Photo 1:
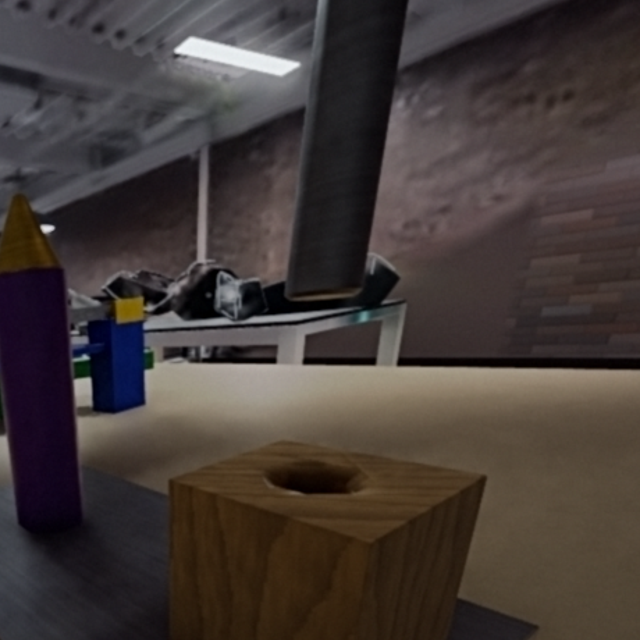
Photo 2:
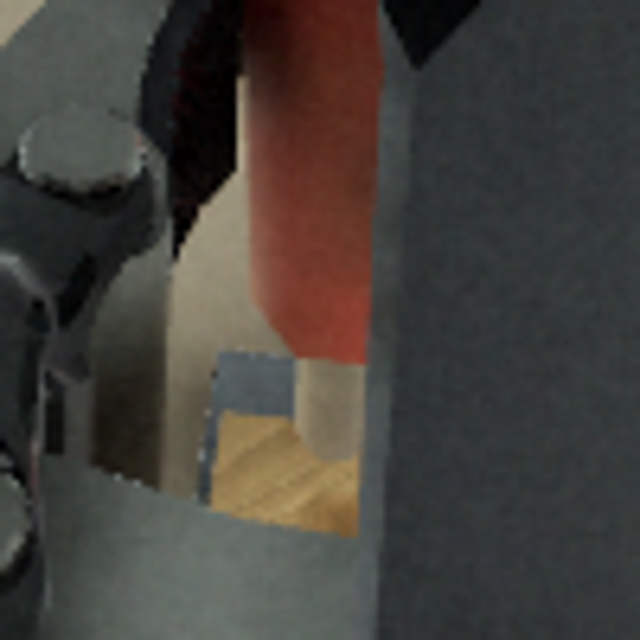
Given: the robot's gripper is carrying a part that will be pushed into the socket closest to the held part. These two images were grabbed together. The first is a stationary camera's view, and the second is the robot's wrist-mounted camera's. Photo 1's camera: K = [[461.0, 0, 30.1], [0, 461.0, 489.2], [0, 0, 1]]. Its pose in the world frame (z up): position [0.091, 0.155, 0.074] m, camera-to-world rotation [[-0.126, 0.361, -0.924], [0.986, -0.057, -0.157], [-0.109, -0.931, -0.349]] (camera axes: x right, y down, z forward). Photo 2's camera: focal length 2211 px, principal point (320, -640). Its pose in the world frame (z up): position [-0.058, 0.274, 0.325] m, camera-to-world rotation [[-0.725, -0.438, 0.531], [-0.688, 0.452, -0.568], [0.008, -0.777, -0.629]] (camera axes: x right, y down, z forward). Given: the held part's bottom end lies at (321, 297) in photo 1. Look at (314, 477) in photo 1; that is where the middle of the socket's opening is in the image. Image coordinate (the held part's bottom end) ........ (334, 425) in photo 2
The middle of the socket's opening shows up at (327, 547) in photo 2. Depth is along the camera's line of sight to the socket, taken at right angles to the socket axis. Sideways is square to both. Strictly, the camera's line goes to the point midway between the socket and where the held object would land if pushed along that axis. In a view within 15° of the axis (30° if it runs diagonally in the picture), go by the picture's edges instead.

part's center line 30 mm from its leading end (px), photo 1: (361, 2)
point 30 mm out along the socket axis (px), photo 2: (330, 430)
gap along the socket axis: 25 mm
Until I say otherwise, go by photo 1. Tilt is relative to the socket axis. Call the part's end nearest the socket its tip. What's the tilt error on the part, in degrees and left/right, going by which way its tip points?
1.8° left
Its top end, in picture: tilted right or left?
right
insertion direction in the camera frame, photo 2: [-0.01, 0.78, 0.63]
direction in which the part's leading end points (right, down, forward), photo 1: [0.04, 0.95, 0.30]
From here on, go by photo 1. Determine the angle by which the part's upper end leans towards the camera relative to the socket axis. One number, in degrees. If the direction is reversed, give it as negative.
-4.9
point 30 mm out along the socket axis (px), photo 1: (339, 256)
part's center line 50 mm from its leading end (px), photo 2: (343, 231)
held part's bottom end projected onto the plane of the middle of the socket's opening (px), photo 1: (302, 481)
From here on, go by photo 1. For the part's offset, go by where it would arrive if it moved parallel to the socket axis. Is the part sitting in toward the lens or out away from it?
in
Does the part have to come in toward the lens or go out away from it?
out
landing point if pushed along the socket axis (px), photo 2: (331, 524)
